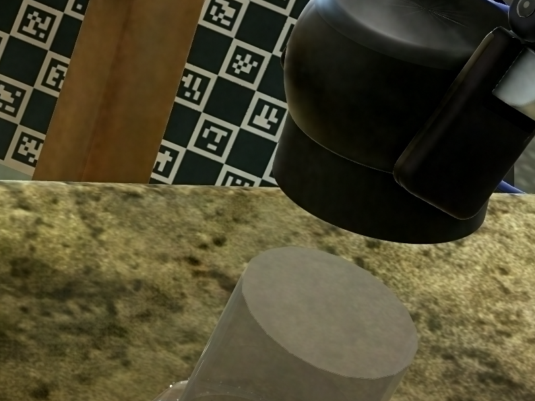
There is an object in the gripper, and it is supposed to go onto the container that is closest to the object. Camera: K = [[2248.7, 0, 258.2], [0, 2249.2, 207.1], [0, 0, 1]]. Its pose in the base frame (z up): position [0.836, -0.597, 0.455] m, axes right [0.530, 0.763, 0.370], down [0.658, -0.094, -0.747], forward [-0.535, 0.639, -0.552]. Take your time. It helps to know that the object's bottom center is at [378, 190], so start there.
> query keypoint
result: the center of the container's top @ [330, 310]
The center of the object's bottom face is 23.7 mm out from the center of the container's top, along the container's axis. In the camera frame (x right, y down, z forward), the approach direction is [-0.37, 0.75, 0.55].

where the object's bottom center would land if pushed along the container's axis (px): [336, 269]
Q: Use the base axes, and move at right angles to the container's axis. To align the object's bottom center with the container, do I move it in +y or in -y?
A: -y
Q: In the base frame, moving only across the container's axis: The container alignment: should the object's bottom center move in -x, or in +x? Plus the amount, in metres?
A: +x, 0.0115 m
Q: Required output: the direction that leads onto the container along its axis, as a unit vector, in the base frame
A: [0.00, 0.00, -1.00]
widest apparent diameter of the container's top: 193 px
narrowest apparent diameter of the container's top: 110 px
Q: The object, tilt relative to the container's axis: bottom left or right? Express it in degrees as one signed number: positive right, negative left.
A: 12.0
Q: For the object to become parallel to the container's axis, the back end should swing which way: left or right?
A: right
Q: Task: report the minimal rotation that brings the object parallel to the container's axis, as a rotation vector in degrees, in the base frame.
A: [-3, 13, 0]
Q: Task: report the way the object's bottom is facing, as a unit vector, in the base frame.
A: [0.22, 0.05, -0.97]
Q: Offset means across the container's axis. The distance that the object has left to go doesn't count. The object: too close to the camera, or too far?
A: Too far
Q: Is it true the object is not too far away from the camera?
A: No
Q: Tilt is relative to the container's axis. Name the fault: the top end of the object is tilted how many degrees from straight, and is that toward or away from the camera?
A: 5.7 degrees away from the camera
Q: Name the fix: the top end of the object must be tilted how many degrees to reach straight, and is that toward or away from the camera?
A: 5.7 degrees toward the camera
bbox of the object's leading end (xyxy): [272, 139, 485, 245]
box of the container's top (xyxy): [242, 246, 417, 378]
